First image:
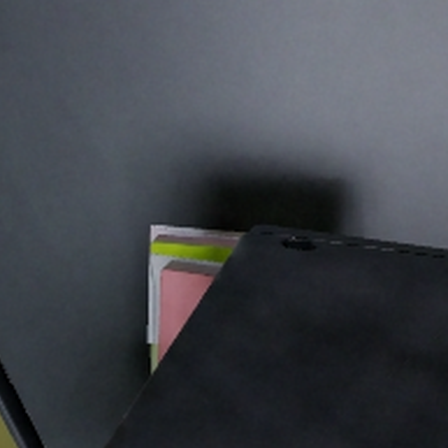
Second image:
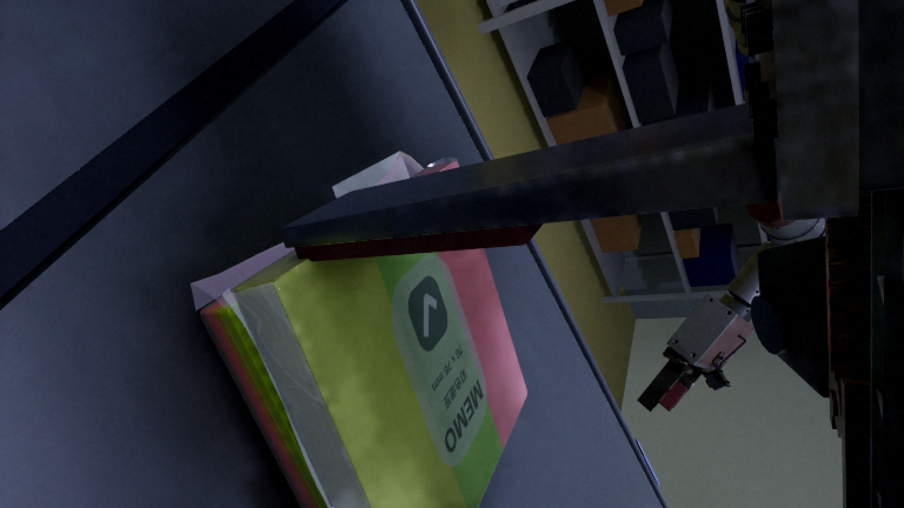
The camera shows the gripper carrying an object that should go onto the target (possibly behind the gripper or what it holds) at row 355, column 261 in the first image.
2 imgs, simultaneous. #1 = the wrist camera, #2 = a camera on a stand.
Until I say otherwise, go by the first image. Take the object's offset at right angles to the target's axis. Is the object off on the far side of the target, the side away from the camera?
Yes
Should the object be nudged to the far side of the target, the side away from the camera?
No
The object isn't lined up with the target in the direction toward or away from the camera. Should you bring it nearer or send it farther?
Nearer
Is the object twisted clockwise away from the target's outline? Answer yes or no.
Yes
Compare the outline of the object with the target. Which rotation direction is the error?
Clockwise
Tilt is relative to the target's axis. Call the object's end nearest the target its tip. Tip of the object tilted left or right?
Right
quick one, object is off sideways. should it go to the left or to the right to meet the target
to the left
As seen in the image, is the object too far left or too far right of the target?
Too far right
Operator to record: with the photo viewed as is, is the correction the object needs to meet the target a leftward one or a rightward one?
Leftward
